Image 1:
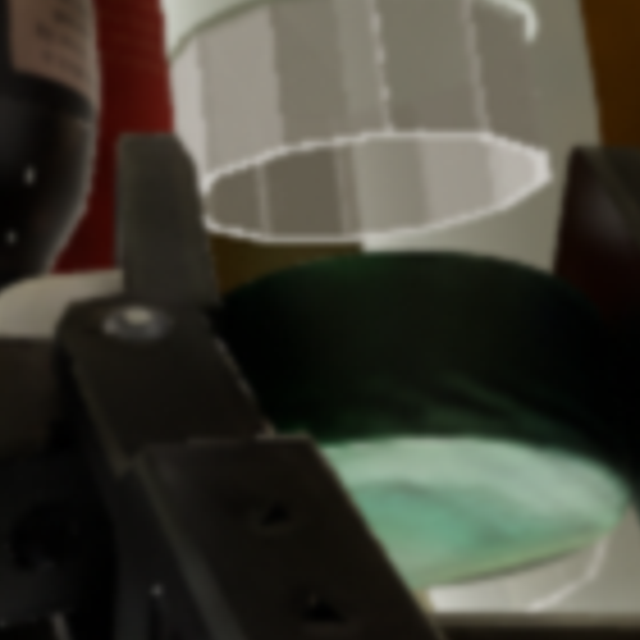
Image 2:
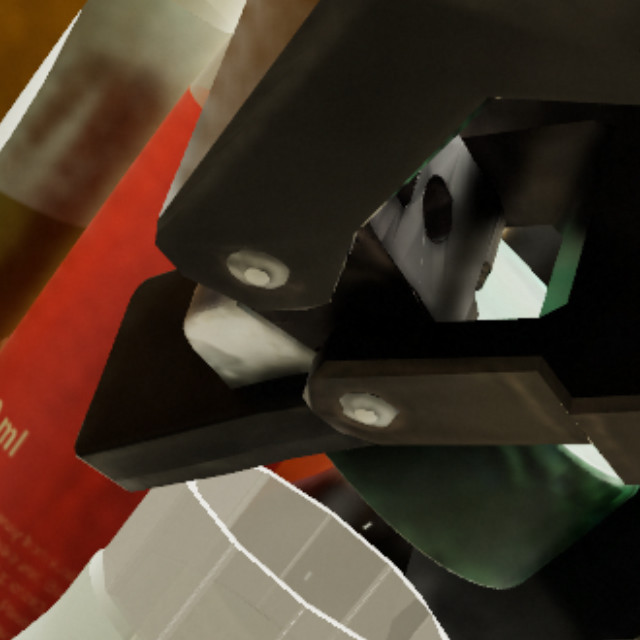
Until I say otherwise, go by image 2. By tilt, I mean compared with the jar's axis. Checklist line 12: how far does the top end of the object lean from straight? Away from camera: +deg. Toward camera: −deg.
-9°

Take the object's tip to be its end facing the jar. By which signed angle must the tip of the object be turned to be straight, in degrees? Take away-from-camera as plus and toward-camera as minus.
-9°

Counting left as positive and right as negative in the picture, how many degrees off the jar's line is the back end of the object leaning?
-11°

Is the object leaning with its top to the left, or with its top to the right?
Top to the right

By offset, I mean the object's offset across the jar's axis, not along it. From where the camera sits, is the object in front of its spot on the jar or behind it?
behind

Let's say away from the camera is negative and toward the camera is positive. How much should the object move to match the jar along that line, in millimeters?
+2.1 mm

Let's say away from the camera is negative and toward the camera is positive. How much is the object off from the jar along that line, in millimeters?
-2.1 mm

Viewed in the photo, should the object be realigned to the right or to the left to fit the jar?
Right

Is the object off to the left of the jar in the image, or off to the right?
It's off to the left.
